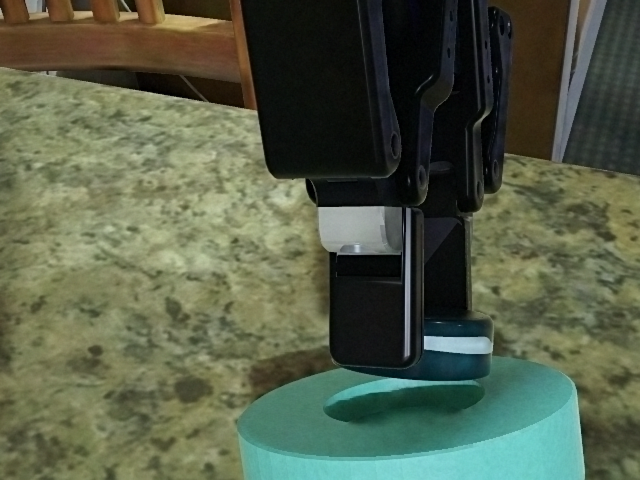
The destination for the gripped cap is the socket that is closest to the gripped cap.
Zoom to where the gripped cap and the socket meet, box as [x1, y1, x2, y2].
[190, 100, 570, 480]
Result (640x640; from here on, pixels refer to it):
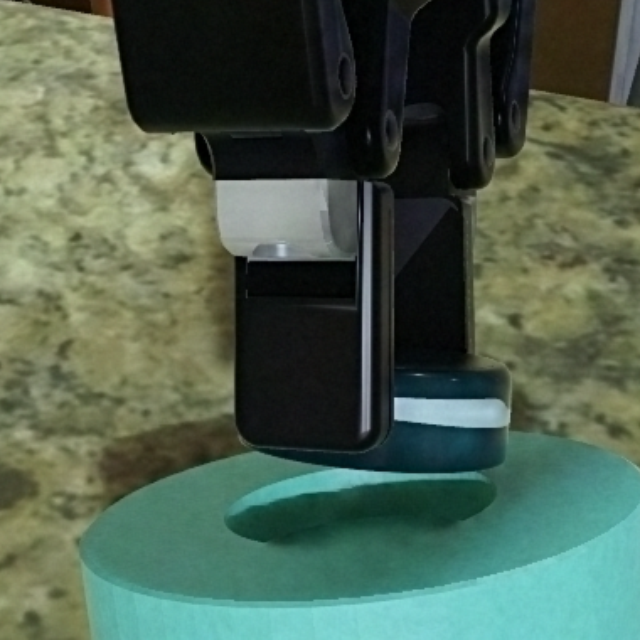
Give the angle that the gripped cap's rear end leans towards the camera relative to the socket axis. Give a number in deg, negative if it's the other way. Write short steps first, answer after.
If it were straight, the gripped cap would be seen about 76° from end-on
It's seen about 81° from end-on
Its rear end leans 81 - 76 = 5° farther from the camera, so its leading end points closer to the camera
Answer: -5
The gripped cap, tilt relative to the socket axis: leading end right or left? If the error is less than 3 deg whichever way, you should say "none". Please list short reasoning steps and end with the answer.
Leading end at (371, 448)
10 mm back along its center line: (375, 383)
If it were straight, that would be at (363, 384)
The difference has a component of 12.3 px right
At about 6.63 px/mm, that's 12.3 / 6.63 = 1.9 mm
Its rear end leans asin(1.9 / 10) = 11° that way, so its leading end points left
Answer: Left
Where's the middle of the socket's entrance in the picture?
(359, 501)
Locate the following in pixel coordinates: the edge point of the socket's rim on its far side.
(355, 466)
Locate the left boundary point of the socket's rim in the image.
(223, 516)
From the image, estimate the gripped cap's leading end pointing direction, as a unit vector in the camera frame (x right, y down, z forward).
[-0.06, 1.00, 0.03]
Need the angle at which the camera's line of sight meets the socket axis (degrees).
74
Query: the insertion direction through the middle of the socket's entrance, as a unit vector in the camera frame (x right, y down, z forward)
[0.13, 0.99, 0.11]
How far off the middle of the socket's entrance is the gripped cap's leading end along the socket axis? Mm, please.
8.3 mm
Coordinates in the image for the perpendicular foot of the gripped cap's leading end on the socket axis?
(353, 449)
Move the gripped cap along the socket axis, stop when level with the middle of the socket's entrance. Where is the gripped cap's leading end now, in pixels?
(377, 501)
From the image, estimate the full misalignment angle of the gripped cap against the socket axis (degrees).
12
